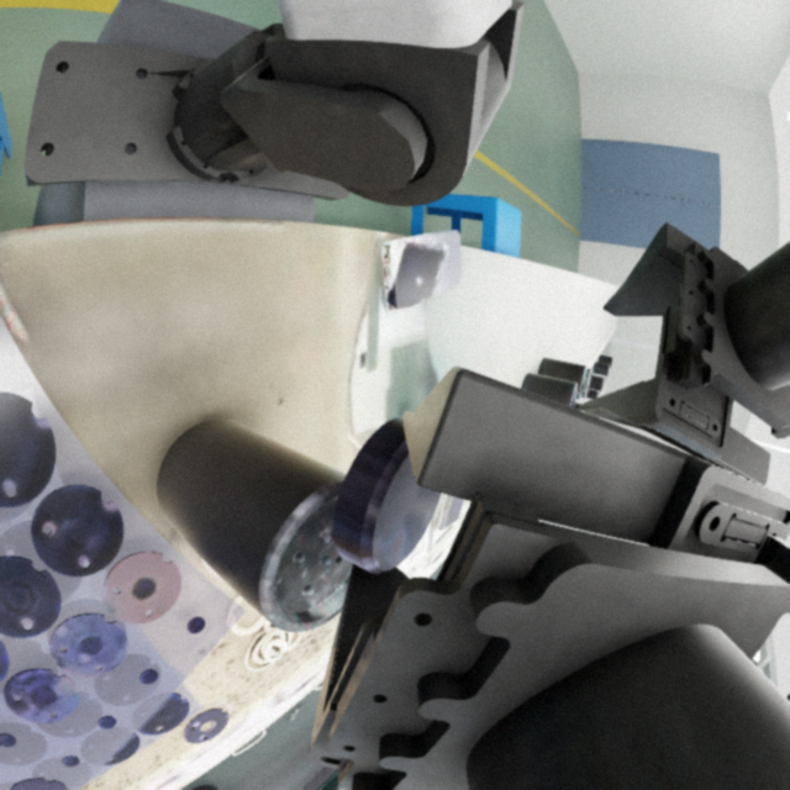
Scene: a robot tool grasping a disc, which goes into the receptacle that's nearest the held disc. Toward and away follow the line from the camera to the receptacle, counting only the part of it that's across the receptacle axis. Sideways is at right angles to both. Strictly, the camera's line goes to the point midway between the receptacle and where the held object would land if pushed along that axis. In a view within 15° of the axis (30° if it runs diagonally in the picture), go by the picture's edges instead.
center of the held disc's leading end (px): (382, 491)
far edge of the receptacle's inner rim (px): (366, 572)
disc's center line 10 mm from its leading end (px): (405, 501)
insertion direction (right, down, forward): [-0.81, -0.22, 0.54]
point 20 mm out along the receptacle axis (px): (372, 584)
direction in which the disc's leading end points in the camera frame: [-0.85, -0.24, 0.48]
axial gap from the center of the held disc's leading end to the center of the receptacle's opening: 11.7 mm
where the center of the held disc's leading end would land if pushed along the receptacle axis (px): (359, 481)
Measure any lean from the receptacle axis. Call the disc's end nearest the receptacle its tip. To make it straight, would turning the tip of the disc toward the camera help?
No
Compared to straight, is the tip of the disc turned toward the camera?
Yes
